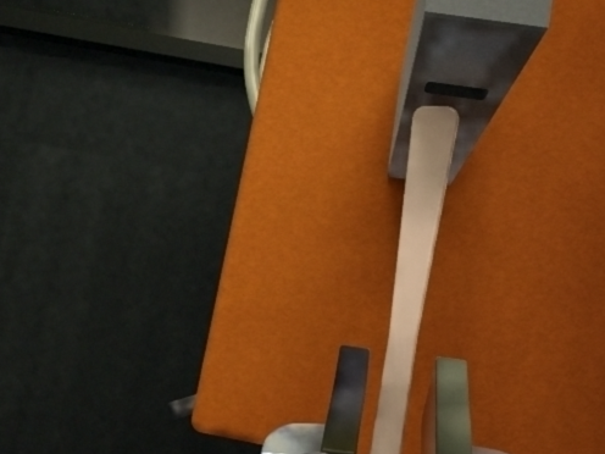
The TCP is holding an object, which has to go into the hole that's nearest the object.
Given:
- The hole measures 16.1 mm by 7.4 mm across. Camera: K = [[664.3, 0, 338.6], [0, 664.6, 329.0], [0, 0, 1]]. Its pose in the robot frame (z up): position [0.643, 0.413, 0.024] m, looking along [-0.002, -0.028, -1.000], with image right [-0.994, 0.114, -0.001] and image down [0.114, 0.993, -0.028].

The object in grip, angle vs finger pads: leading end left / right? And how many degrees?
right, 1°
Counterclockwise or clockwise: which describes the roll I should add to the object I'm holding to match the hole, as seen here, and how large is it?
Clockwise, 17°.
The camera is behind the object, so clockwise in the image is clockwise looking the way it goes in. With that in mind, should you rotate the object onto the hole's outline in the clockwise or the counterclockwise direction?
Rotate it in the clockwise direction.
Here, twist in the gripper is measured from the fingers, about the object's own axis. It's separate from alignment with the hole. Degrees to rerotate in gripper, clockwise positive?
+16°
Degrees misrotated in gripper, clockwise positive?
-16°
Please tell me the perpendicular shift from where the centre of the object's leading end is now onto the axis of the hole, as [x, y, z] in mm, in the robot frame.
[-4.2, 1.1, -1.6]
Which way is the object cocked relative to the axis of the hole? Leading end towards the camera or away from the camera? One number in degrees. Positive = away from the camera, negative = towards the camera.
1
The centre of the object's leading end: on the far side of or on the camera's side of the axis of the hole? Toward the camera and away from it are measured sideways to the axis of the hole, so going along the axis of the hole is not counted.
camera's side
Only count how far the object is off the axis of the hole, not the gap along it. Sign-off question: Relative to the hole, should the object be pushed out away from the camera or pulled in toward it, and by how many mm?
Out away from the camera, 2.1 mm
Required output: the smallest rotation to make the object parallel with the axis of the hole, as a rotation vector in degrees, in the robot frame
[-1, 0, 1]
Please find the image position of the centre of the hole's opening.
(456, 91)
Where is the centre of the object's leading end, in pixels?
(437, 107)
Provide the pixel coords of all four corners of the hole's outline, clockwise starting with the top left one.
(426, 81), (490, 89), (484, 100), (423, 92)
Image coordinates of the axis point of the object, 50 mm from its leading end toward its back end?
(408, 299)
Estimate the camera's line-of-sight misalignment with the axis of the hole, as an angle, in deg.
68°
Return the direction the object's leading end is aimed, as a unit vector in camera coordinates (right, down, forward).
[0.15, -0.99, 0.05]
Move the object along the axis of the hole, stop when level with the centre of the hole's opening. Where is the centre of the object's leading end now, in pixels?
(440, 86)
